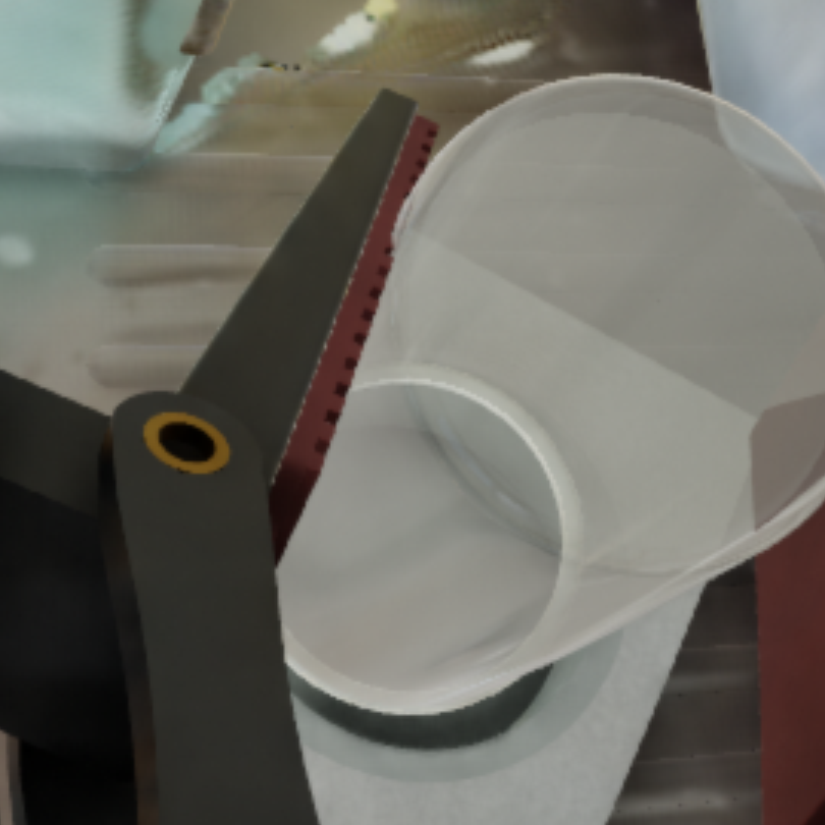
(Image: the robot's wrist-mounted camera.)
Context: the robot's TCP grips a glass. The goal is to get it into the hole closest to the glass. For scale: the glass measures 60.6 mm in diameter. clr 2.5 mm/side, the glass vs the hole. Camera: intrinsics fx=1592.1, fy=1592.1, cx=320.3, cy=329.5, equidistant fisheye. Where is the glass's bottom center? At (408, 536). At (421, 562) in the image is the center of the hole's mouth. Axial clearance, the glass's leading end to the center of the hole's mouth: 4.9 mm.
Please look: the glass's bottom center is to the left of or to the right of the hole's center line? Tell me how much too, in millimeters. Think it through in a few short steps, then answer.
Bottom at (408, 536), hole at (421, 562)
Gap along the axis ≈ 4.9 mm
Pushed straight in, it lands at (401, 545)
Its miss has a component of 20.0 px to the left
Scale that way ≈ 5.62 px/mm
Offset = 20.0 / 5.62 = 3.6 mm
Answer: 3.6 mm left

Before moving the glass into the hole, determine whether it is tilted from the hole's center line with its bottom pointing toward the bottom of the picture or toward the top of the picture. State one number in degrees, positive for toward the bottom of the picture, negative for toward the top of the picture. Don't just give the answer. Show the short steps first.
Bottom at (408, 536)
50 mm back along its center line: (473, 476)
If it were straight, that would be at (493, 435)
The difference has a component of 41.6 px toward the bottom of the picture
At about 6.69 px/mm, that's 41.6 / 6.69 = 6.2 mm
Its upper end leans asin(6.2 / 50) = 7° that way, so its bottom points toward the top of the picture
Answer: -7

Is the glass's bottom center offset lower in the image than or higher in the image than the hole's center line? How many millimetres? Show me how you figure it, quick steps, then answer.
Bottom at (408, 536), hole at (421, 562)
Gap along the axis ≈ 4.9 mm
Pushed straight in, it lands at (401, 545)
Its miss has a component of 16.5 px toward the top of the picture
Scale that way ≈ 5.55 px/mm
Offset = 16.5 / 5.55 = 3.0 mm
Answer: 3.0 mm higher

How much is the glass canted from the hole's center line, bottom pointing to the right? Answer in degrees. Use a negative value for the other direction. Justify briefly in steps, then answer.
Bottom at (408, 536)
50 mm back along its center line: (473, 476)
If it were straight, that would be at (493, 435)
The difference has a component of 21.6 px to the left
At about 6.82 px/mm, that's 21.6 / 6.82 = 3.2 mm
Its upper end leans asin(3.2 / 50) = 4° that way, so its bottom points to the right
Answer: 4

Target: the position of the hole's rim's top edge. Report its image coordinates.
(417, 386)

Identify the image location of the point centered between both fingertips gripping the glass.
(603, 281)

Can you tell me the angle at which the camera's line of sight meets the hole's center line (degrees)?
22

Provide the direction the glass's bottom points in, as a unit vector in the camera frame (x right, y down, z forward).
[-0.13, 0.29, 0.95]

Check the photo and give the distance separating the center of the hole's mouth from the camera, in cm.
27.6 cm

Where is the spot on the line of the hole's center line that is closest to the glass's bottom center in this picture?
(429, 554)
